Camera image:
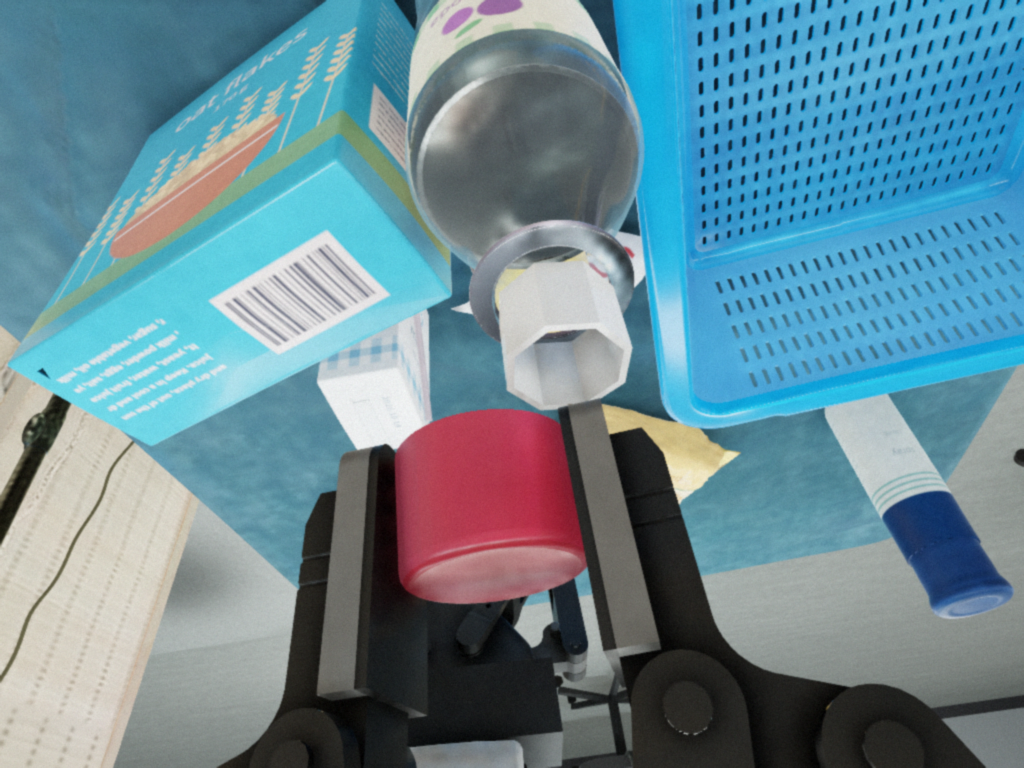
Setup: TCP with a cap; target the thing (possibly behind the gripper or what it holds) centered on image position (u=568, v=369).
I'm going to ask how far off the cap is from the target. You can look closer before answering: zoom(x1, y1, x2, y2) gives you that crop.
zoom(200, 288, 680, 768)
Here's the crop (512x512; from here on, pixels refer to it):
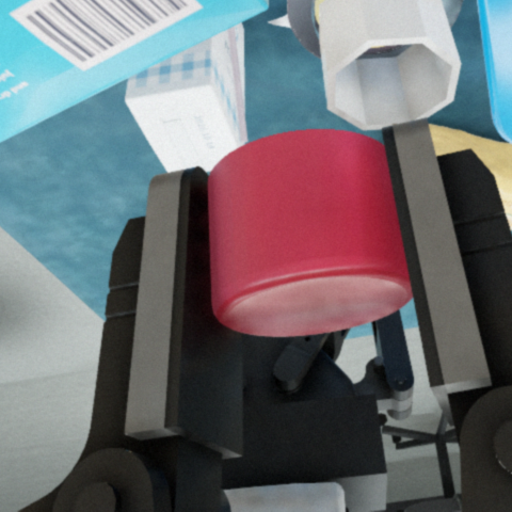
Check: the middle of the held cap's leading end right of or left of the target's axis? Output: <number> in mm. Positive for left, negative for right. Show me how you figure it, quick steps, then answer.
Leading end at [302, 178], target at [392, 86]
Gap along the axis ≈ 15.5 mm
Pushed straight on, it lands at [296, 105]
Its miss has a component of 97.4 px left
Scale that way ≈ 5.78 px/mm
Offset = 97.4 / 5.78 = 16.9 mm
So: 16.9
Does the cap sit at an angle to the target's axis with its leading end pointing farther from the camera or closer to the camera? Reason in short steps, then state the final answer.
If it were straight, the cap would be seen about 55° from end-on
It's seen about 63° from end-on
Its back end leans 63 - 55 = 8° farther from the camera, so its leading end points closer to the camera
So: Closer
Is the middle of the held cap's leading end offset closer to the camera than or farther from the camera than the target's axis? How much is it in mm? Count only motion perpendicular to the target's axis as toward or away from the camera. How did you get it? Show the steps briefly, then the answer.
Leading end at [302, 178], target at [392, 86]
Gap along the axis ≈ 15.5 mm
Pushed straight on, it lands at [296, 105]
Its miss has a component of 5.1 px farther from the camera
Scale that way ≈ 3.87 px/mm
Offset = 5.1 / 3.87 = 1.3 mm
So: Farther, 1.3 mm
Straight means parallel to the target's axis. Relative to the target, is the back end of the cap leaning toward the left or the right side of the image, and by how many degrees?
Toward the right side, 2 degrees
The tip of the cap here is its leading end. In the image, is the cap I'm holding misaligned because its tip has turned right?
No
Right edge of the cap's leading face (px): [394, 163]
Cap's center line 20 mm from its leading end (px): [317, 303]
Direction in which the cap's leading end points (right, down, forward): [-0.13, -0.83, 0.55]
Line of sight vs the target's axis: 48 deg
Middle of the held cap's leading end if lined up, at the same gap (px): [407, 158]
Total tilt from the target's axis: 9 deg
